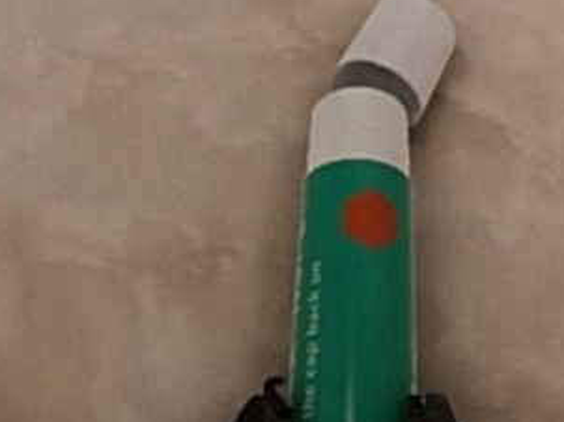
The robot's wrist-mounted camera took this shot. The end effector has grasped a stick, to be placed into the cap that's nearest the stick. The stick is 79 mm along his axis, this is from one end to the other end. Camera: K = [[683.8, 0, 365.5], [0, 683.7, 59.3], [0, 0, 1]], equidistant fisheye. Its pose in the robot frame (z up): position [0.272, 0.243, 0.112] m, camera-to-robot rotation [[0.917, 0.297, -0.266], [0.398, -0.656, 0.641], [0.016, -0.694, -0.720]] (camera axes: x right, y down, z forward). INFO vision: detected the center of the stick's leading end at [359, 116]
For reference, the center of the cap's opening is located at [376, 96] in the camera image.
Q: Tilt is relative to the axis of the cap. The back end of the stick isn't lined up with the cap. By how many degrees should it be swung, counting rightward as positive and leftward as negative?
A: -22°
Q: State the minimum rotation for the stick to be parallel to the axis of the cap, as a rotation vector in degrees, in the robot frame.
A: [-2, 0, -23]
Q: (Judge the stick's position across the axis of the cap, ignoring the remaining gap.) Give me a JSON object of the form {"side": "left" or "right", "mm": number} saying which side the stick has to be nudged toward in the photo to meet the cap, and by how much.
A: {"side": "right", "mm": 0.8}
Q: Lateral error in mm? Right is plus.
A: -0.8 mm
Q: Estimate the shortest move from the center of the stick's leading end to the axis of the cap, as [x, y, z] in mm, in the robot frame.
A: [0.3, 0.0, -1.8]
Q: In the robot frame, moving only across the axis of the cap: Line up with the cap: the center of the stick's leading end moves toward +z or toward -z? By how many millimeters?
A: -z, 1.8 mm
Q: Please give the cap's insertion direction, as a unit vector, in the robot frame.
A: [0.00, 1.00, 0.00]
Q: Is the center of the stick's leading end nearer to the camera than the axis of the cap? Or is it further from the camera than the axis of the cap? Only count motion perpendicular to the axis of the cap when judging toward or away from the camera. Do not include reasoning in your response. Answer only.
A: nearer
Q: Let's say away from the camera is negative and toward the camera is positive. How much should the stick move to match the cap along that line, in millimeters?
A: -1.7 mm
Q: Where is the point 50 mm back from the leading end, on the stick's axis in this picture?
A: [352, 376]
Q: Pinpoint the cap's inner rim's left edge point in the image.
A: [335, 73]
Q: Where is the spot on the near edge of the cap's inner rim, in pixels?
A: [390, 69]
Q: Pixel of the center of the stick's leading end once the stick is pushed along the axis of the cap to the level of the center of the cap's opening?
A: [374, 89]
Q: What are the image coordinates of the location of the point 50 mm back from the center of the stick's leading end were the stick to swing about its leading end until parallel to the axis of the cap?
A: [227, 344]
